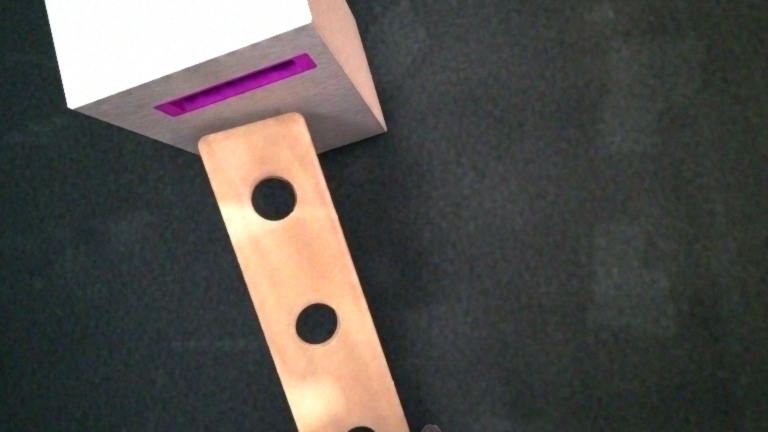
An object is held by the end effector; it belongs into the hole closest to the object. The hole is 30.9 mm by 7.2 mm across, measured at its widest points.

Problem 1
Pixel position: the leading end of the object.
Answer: [249, 124]
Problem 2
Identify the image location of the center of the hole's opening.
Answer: [236, 86]
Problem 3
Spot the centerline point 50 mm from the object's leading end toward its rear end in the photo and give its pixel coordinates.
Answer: [309, 298]
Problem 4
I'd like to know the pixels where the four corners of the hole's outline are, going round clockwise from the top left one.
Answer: [168, 103], [292, 59], [303, 70], [185, 112]
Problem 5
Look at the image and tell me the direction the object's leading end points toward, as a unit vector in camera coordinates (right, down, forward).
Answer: [-0.32, -0.95, -0.06]
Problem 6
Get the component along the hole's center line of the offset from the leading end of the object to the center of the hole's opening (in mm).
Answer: 2.3 mm
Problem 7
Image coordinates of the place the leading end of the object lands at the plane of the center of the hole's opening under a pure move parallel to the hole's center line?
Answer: [247, 116]
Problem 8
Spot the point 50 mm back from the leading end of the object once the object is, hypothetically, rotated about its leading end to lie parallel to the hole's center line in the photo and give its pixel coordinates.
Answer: [295, 305]
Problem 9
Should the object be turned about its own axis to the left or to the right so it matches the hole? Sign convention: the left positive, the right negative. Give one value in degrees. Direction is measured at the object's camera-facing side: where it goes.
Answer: 22
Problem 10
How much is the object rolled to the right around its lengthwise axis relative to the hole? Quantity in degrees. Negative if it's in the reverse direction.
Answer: 22
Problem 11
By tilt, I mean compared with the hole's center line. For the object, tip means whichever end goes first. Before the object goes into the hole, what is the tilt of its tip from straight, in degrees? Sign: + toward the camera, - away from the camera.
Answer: +9°
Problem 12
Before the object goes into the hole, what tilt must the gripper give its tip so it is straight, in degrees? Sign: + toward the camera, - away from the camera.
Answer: -9°
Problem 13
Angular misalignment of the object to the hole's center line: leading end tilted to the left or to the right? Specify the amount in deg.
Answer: left, 5 degrees
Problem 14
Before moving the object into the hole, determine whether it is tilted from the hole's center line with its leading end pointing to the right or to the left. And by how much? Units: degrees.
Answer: left, 5 degrees
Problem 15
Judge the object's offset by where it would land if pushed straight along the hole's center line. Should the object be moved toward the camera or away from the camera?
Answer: toward the camera
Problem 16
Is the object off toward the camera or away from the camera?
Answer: away from the camera
